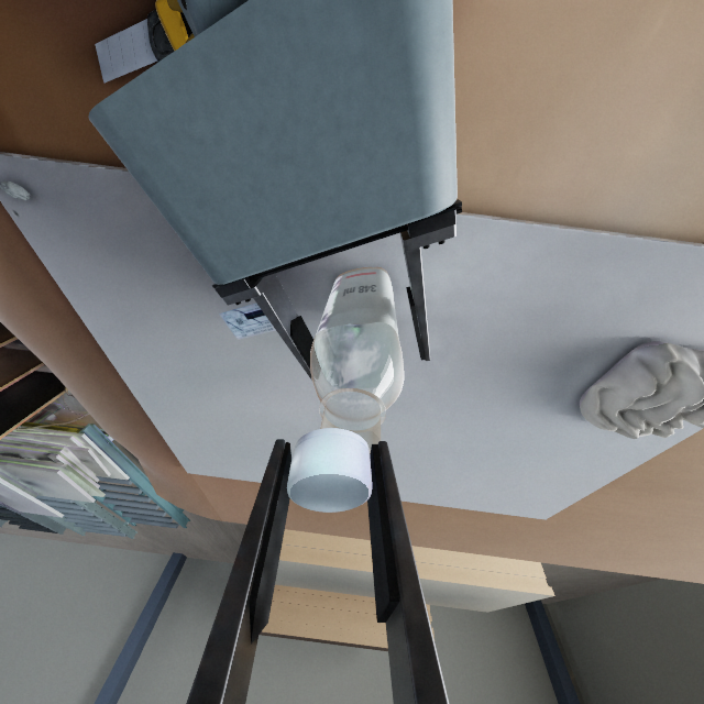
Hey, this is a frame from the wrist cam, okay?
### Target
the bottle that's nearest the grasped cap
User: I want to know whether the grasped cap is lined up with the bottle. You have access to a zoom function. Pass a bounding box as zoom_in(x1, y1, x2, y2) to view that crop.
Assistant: zoom_in(240, 370, 410, 540)
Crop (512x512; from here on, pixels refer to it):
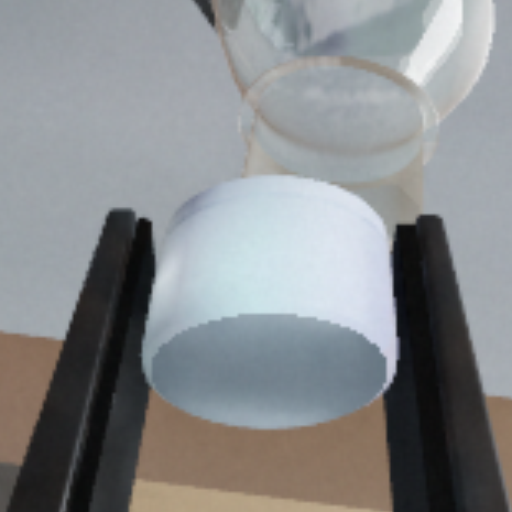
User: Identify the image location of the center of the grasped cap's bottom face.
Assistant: (276, 246)
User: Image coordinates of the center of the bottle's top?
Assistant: (329, 222)
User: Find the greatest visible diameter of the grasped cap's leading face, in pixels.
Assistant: 224 px
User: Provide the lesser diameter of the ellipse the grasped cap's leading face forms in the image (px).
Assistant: 131 px
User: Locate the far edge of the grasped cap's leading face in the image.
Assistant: (271, 306)
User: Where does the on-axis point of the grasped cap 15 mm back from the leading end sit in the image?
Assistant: (272, 337)
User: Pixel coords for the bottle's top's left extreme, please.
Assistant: (234, 210)
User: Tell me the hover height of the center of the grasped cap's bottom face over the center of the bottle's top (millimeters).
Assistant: 5.7 mm
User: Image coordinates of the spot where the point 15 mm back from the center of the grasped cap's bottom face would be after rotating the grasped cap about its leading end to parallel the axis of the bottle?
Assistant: (262, 340)
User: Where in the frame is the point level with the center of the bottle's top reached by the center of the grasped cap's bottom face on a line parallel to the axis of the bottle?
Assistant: (281, 216)
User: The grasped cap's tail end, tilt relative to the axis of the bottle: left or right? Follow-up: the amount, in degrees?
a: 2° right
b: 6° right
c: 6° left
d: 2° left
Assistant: b
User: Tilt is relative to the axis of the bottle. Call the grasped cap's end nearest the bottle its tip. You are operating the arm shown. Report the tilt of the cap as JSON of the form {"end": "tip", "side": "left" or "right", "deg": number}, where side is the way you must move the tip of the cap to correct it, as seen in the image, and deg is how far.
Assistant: {"end": "tip", "side": "right", "deg": 6}
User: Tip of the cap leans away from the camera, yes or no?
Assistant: Yes
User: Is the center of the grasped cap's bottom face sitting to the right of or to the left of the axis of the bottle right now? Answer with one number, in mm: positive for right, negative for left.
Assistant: -8.4
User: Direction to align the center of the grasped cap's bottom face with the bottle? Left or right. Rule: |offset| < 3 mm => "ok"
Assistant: Right
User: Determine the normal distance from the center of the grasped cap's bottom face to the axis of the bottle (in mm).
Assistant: 8.4 mm
